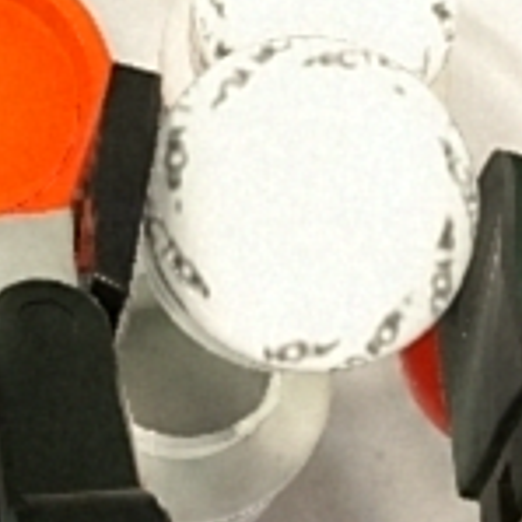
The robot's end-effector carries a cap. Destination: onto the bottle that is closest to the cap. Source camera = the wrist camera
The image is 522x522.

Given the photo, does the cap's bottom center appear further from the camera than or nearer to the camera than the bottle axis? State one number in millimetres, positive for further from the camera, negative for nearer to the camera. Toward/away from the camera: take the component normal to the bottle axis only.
13.3

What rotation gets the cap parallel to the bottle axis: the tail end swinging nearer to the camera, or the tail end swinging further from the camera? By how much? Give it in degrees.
further, 8 degrees

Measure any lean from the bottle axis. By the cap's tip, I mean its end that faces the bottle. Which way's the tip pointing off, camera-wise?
Away from the camera.
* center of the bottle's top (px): [187, 333]
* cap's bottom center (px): [286, 219]
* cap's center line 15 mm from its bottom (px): [311, 204]
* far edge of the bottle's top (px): [225, 228]
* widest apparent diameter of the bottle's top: 231 px
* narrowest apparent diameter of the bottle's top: 224 px
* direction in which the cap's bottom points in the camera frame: [-0.19, 0.13, 0.97]
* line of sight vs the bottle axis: 13 degrees
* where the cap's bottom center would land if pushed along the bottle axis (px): [269, 260]
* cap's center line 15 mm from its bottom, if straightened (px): [302, 182]
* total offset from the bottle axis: 15.1 mm
